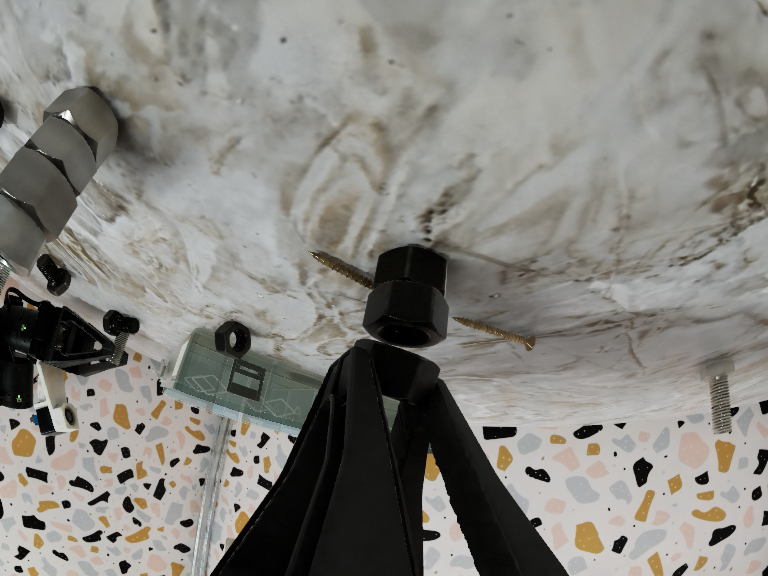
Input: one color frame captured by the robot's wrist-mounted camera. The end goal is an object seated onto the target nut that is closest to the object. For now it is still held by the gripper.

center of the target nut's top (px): [403, 336]
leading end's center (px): [399, 351]
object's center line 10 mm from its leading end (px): [386, 386]
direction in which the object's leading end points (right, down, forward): [0.34, -0.91, 0.25]
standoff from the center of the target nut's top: 5 mm
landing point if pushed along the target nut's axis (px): [402, 334]
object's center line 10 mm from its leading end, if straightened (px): [393, 387]
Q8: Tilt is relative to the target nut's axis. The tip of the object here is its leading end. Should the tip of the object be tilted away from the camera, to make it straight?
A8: Yes
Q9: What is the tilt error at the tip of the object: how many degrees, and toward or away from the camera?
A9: 12° toward the camera
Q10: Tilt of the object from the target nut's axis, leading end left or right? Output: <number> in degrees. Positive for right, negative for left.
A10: 11
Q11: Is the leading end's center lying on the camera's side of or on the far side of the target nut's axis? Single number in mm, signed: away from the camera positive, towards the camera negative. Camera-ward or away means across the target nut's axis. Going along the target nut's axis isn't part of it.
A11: -2
